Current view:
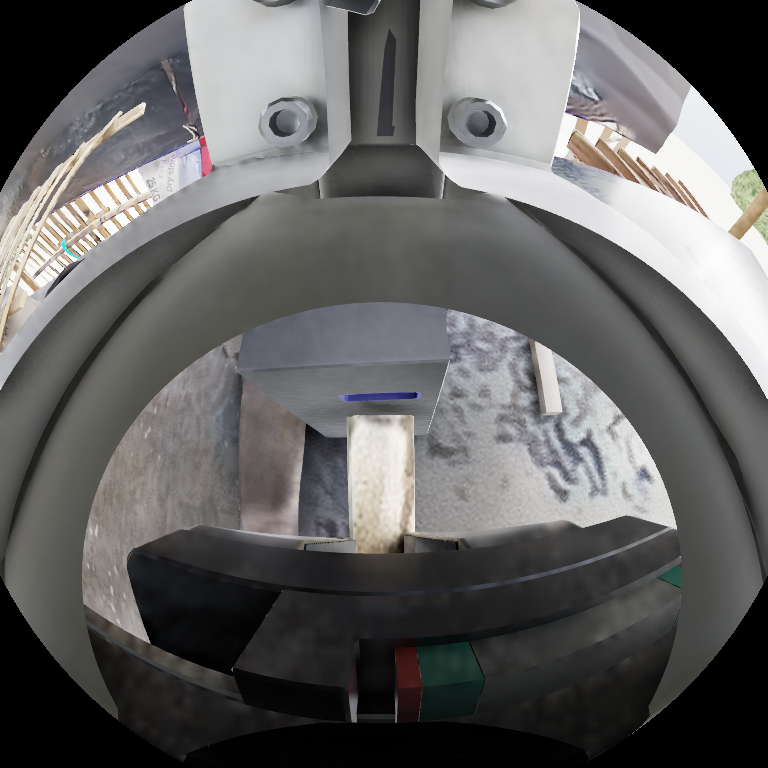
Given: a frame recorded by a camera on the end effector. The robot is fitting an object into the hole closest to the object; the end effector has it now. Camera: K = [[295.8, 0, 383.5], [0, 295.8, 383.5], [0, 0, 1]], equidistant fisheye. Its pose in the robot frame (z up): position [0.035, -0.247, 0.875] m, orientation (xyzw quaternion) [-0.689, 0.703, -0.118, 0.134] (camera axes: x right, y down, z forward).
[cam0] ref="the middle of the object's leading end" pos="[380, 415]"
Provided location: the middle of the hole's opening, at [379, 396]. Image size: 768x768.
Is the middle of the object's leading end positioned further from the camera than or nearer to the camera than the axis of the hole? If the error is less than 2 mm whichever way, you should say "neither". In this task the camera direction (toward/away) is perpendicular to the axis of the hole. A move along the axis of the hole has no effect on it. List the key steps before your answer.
Leading end at [380, 415], hole at [379, 396]
Gap along the axis ≈ 3.8 mm
Pushed straight in, it lands at [380, 404]
Its miss has a component of 7.8 px further from the camera
Scale that way ≈ 0.93 px/mm
Offset = 7.8 / 0.93 = 8.4 mm
So: further
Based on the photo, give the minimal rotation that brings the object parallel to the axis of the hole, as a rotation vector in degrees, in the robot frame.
[0, 13, 0]
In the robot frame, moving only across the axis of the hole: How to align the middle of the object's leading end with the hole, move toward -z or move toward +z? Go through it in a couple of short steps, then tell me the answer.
Move to the right ≈ -0.2 mm, along [0.00, -1.00, -0.03]
Move further from the camera ≈ -8.4 mm, along [0.00, 0.03, -1.00]
z: -0.2 × -0.03 + -8.4 × -1.0 = 8.4 mm
So: +z
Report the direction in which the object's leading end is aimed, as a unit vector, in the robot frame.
[0.98, 0.00, 0.22]
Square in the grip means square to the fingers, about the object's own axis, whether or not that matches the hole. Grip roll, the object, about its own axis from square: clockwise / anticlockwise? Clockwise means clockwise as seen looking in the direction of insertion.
clockwise
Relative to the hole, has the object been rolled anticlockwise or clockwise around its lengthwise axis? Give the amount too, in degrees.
23° clockwise
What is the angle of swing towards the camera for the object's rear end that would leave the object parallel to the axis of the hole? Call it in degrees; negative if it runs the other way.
+13
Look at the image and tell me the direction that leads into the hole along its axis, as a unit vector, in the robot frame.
[1.00, 0.00, 0.00]
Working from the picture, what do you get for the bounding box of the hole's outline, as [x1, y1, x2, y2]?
[342, 392, 417, 401]
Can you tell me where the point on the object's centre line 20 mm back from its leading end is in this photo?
[381, 475]
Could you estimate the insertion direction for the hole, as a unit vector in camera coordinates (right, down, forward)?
[-0.02, -0.94, 0.35]
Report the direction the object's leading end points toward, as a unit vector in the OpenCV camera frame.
[-0.02, -0.99, 0.14]
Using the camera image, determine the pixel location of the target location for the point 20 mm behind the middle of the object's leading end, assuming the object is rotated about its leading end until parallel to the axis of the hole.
[381, 476]
